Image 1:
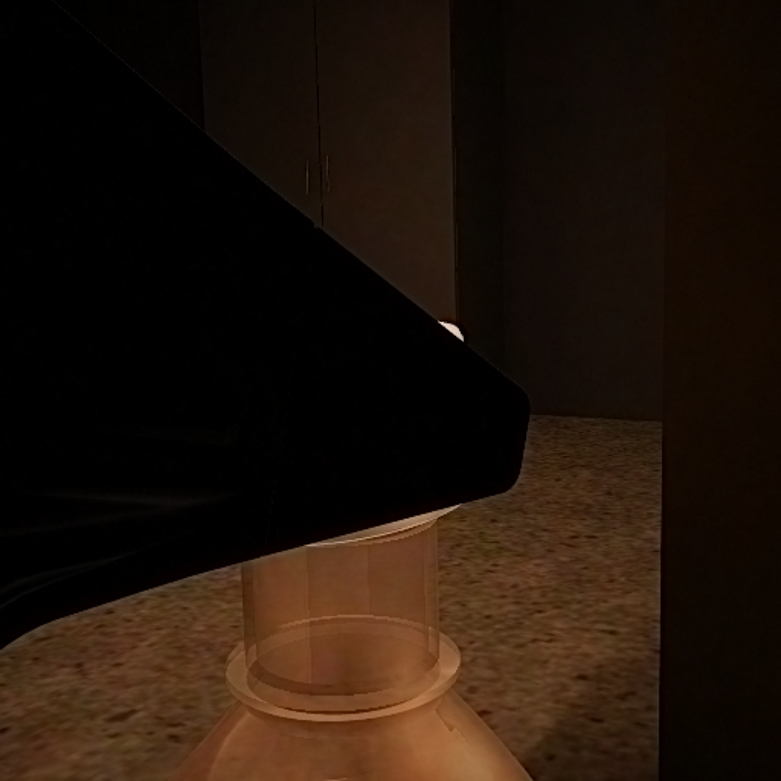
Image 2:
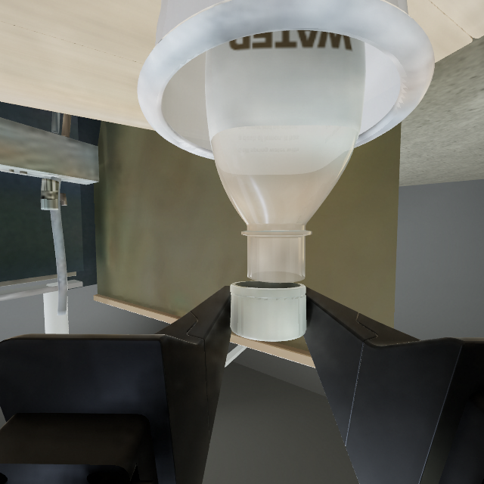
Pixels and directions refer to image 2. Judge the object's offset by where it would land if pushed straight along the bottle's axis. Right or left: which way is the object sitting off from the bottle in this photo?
left
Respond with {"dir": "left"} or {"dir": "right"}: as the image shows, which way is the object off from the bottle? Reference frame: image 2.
{"dir": "left"}
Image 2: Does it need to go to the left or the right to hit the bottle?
right
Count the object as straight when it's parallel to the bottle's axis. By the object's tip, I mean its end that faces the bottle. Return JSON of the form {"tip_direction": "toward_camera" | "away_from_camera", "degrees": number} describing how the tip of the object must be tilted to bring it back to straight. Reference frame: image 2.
{"tip_direction": "toward_camera", "degrees": 8}
